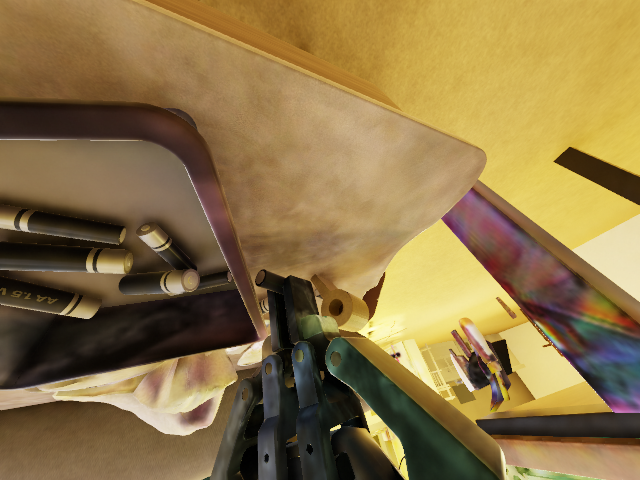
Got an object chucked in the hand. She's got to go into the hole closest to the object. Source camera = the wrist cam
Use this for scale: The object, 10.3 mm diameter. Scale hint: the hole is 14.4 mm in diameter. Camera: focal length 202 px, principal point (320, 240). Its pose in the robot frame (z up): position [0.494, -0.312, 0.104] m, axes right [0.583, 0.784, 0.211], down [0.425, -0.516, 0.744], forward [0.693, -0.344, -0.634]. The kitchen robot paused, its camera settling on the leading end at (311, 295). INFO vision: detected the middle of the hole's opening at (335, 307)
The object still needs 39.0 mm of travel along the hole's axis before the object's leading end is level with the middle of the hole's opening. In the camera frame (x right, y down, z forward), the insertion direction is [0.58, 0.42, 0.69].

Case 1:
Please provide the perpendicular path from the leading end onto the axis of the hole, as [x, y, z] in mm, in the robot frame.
[0.0, -3.7, -0.9]

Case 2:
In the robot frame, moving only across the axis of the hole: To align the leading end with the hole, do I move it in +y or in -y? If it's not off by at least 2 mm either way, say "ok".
-y

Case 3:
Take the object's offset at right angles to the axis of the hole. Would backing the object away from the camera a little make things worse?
No

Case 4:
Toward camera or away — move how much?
3.4 mm away from the camera.

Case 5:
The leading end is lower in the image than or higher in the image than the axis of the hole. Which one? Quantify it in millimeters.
Higher, 1.6 mm

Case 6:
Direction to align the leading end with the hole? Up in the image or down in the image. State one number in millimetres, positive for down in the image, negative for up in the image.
+1.6

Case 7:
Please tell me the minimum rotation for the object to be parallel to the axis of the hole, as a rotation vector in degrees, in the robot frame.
[0, 2, -3]

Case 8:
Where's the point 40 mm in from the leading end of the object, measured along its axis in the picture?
(266, 279)

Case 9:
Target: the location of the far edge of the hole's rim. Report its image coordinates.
(329, 304)

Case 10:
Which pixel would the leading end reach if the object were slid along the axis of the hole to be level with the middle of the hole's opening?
(339, 306)

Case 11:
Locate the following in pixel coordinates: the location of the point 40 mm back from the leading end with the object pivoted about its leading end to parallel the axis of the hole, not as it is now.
(268, 279)

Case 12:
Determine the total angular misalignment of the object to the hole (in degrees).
3°
